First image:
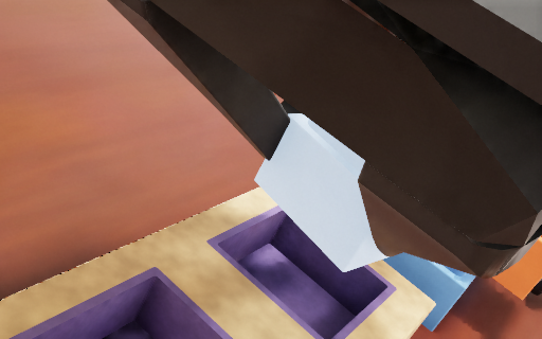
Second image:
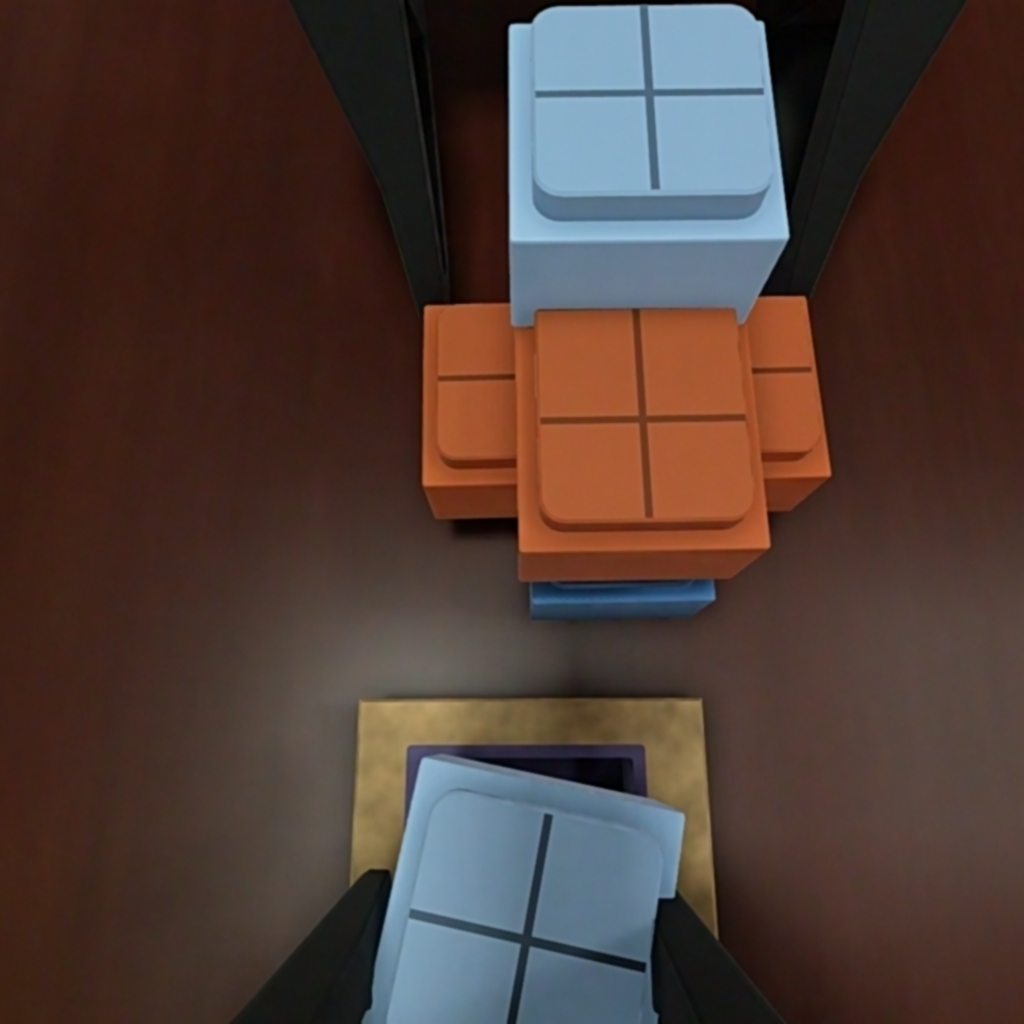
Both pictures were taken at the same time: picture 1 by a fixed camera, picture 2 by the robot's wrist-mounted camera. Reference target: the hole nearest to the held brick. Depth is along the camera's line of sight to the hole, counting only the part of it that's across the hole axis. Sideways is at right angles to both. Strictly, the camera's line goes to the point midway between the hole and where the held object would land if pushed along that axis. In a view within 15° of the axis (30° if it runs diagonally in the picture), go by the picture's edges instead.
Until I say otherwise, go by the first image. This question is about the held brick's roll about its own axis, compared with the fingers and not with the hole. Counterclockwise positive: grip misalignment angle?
-11.5°
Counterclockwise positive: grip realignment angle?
+11.5°
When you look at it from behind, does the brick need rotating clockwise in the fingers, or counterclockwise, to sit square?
counterclockwise
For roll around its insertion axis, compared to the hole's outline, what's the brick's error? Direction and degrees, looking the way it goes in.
Clockwise 11.7°
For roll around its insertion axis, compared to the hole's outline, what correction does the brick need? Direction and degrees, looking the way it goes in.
Counterclockwise 11.7°
